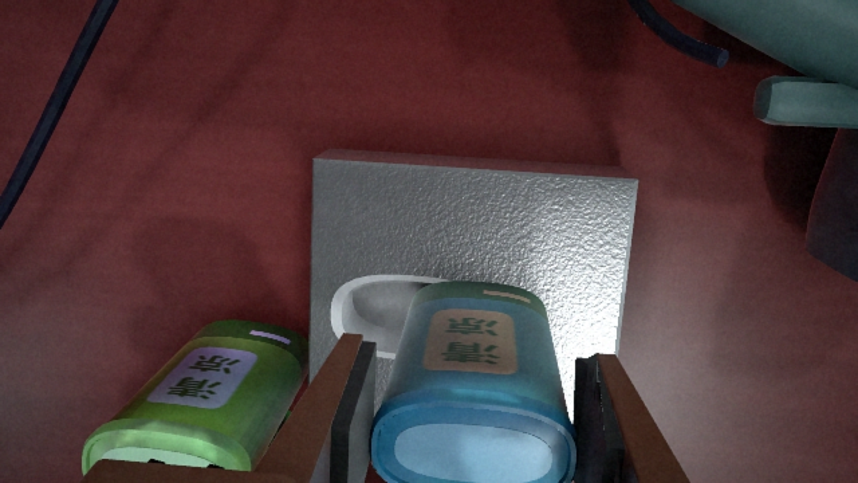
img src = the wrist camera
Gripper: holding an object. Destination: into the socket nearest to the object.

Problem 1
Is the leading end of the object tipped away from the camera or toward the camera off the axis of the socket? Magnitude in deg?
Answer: Toward, 1 deg

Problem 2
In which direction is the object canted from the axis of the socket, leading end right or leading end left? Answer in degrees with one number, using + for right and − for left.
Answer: 0

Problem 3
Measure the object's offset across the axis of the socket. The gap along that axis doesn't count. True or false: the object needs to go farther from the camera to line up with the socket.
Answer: True

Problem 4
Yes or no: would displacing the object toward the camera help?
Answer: No

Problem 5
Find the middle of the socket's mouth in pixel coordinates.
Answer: [410, 318]

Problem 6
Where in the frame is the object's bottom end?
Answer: [477, 316]

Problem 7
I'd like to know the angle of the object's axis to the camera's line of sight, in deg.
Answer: 20 deg

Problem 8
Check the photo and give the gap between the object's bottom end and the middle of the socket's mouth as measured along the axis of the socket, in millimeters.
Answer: 2 mm

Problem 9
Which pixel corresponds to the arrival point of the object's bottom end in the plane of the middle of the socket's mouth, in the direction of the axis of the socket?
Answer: [477, 314]

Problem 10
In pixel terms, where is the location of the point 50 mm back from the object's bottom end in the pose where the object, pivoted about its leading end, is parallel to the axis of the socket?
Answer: [475, 388]
